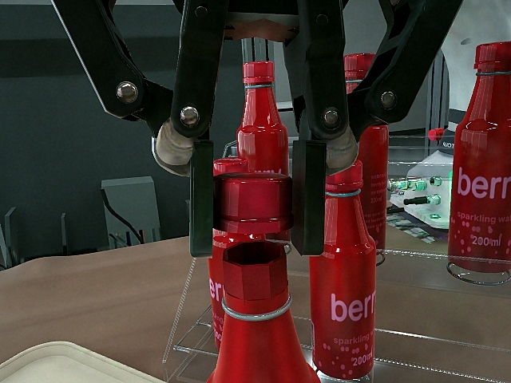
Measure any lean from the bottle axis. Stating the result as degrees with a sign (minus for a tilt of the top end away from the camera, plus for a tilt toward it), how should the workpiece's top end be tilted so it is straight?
+8.1°
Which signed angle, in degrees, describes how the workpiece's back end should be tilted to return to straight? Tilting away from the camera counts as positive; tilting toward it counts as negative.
-8.1°
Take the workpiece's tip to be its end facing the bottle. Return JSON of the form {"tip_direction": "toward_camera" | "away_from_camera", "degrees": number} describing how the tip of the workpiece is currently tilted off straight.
{"tip_direction": "toward_camera", "degrees": 8.1}
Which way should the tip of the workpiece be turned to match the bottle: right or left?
Right
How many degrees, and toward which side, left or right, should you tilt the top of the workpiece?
3.9 degrees, left
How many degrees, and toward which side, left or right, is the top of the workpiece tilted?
3.9 degrees, right
